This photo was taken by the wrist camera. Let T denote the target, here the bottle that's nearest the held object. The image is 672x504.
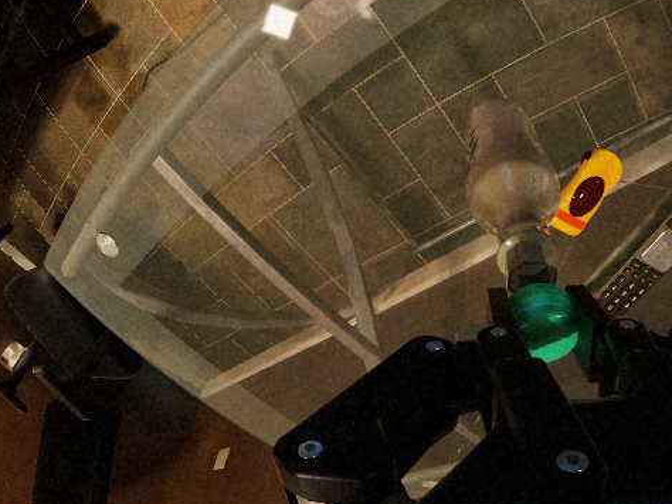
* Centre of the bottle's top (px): (532, 280)
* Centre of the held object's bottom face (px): (537, 308)
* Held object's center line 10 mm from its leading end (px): (541, 327)
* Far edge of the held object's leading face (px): (541, 331)
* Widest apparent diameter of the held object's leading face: 69 px
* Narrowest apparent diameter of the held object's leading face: 49 px
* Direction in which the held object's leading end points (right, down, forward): [0.01, -0.59, 0.81]
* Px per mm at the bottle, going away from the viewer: 1.9
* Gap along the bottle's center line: 12.2 mm
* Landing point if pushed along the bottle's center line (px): (533, 286)
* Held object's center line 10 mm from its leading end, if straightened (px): (540, 328)
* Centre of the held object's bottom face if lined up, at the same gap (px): (536, 302)
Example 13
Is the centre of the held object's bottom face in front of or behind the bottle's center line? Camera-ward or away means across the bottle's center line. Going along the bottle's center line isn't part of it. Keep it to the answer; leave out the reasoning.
Behind
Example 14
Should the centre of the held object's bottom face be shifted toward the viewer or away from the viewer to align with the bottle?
Toward
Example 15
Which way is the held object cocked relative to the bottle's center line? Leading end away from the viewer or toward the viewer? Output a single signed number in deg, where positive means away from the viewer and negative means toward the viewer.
1
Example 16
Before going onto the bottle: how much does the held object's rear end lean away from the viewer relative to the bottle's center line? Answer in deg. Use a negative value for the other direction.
-1
